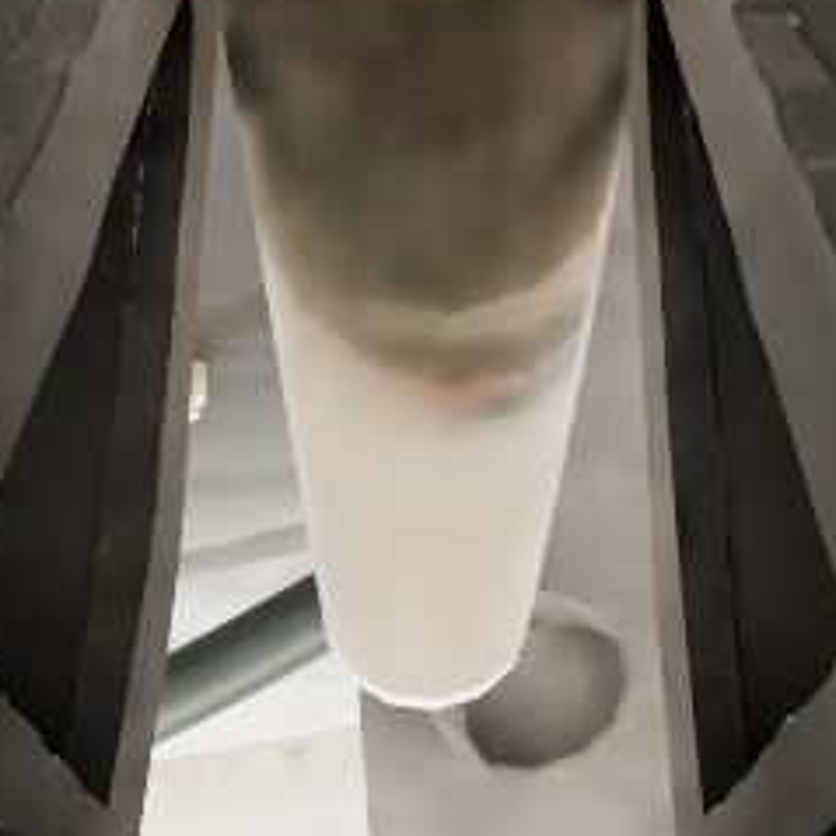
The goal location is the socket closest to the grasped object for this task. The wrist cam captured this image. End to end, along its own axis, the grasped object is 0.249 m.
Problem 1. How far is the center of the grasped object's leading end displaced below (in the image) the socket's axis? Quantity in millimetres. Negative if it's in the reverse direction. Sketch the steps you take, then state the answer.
Leading end at [426, 620], socket at [523, 678]
Gap along the axis ≈ 13.5 mm
Pushed straight in, it lands at [450, 640]
Its miss has a component of 42.7 px up in the image
Scale that way ≈ 6.6 px/mm
Offset = 42.7 / 6.6 = 6.5 mm
Answer: -6.5
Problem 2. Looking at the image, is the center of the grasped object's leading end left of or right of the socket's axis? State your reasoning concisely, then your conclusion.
Leading end at [426, 620], socket at [523, 678]
Gap along the axis ≈ 13.5 mm
Pushed straight in, it lands at [450, 640]
Its miss has a component of 72.4 px left
Scale that way ≈ 7.35 px/mm
Offset = 72.4 / 7.35 = 9.9 mm
Answer: Left
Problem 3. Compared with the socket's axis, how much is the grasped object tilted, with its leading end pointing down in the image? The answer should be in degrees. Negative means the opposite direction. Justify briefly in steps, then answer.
Leading end at [426, 620]
50 mm back along its center line: [414, 501]
If it were straight, that would be at [311, 522]
The difference has a component of 18.4 px up in the image
At about 8.49 px/mm, that's 18.4 / 8.49 = 2.2 mm
Its back end leans asin(2.2 / 50) = 3° that way, so its leading end points down in the image
Answer: 3
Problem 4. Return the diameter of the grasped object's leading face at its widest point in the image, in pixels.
200 px
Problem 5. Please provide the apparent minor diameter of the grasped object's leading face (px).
173 px
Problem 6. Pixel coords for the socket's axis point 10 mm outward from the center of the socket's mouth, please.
[508, 665]
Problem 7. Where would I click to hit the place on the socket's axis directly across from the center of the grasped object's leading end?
[503, 661]
